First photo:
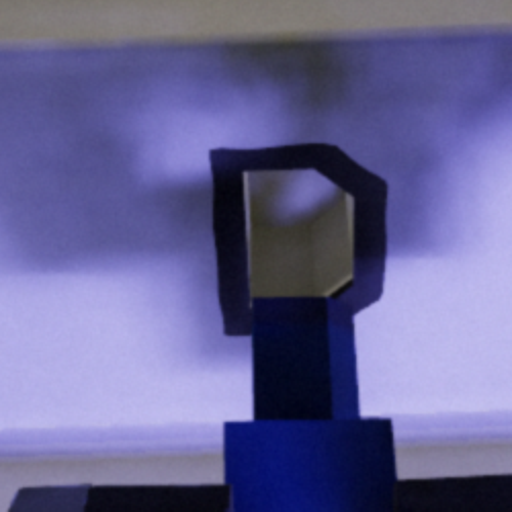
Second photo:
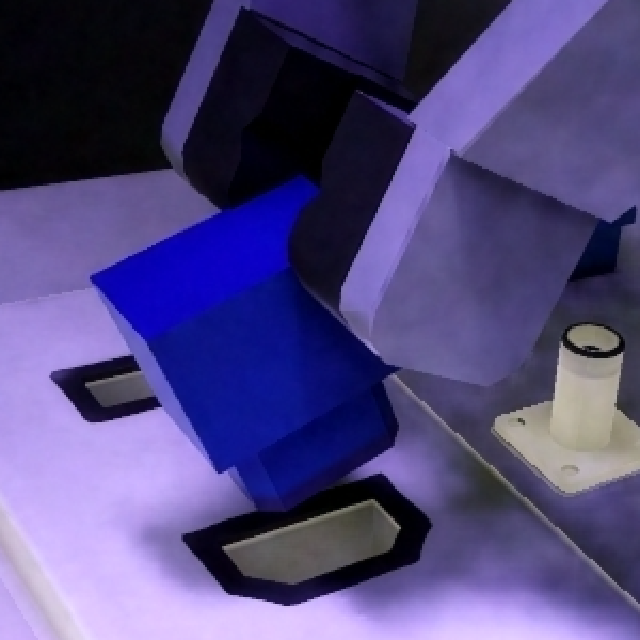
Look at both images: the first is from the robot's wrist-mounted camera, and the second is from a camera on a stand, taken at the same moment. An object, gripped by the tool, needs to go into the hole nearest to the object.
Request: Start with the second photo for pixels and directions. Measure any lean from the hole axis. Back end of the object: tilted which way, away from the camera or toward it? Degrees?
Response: Toward the camera, 9°

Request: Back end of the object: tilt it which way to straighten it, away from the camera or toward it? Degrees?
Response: Away from the camera, 9°

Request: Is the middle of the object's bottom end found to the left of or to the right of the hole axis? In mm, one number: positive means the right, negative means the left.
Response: 0.2

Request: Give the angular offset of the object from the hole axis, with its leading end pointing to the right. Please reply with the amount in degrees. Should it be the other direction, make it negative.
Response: 17

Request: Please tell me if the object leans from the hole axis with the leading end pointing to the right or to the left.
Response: right
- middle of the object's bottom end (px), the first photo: [303, 335]
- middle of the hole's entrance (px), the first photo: [300, 244]
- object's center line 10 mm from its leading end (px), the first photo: [308, 458]
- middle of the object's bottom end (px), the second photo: [321, 458]
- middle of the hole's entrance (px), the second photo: [320, 541]
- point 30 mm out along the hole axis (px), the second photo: [319, 294]
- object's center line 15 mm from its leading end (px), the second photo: [273, 350]
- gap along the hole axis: 10.8 mm
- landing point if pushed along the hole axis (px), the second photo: [321, 540]
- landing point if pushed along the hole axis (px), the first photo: [299, 242]
